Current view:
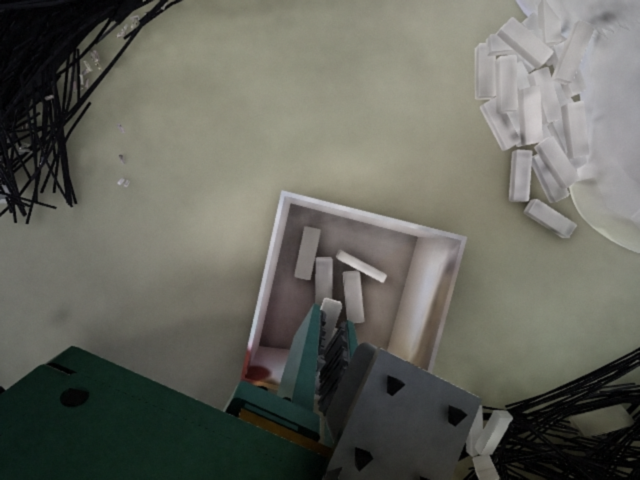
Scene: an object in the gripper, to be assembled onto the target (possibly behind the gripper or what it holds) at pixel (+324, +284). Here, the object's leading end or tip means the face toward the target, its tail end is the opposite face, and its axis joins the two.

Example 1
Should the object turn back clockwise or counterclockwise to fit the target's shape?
counterclockwise

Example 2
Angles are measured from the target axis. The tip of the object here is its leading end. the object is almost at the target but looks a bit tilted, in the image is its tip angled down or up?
its tip is angled up.

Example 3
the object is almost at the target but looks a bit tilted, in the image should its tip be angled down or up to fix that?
its tip should be angled down.

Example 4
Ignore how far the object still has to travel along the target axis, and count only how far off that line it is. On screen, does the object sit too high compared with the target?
No

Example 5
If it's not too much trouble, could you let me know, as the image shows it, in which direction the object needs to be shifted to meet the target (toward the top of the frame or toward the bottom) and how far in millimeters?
Toward the top of the frame, 20.9 mm

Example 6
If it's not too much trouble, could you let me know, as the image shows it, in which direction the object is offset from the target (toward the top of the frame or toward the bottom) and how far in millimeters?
Toward the bottom of the frame, 20.9 mm
